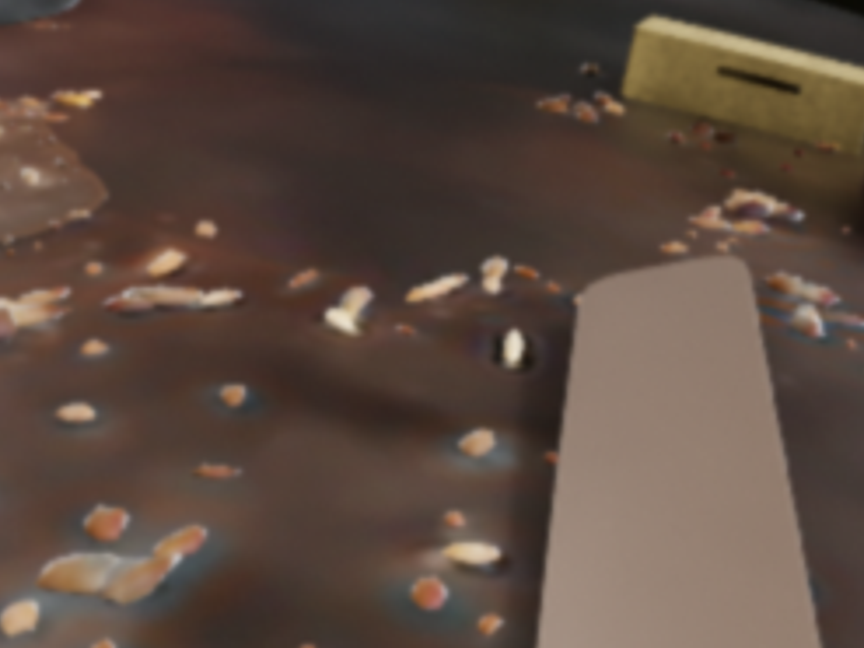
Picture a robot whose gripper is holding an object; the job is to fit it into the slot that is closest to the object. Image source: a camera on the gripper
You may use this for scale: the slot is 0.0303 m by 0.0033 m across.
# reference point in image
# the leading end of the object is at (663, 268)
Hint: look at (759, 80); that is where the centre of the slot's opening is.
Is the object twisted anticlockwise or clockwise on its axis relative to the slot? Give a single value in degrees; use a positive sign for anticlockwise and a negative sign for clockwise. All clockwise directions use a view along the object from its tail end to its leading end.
23
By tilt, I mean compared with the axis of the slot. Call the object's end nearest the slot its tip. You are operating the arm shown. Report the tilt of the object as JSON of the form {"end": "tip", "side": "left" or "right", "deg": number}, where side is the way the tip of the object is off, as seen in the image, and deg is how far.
{"end": "tip", "side": "left", "deg": 8}
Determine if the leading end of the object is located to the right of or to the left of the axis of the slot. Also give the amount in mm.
Left, 2.0 mm
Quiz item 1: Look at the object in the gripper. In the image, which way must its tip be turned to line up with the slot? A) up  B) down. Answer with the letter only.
B
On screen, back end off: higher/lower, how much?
Lower, 7°
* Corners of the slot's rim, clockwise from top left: (718, 65), (801, 86), (799, 95), (716, 74)
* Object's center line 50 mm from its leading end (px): (667, 431)
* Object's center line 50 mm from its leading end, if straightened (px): (610, 387)
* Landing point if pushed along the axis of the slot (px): (753, 72)
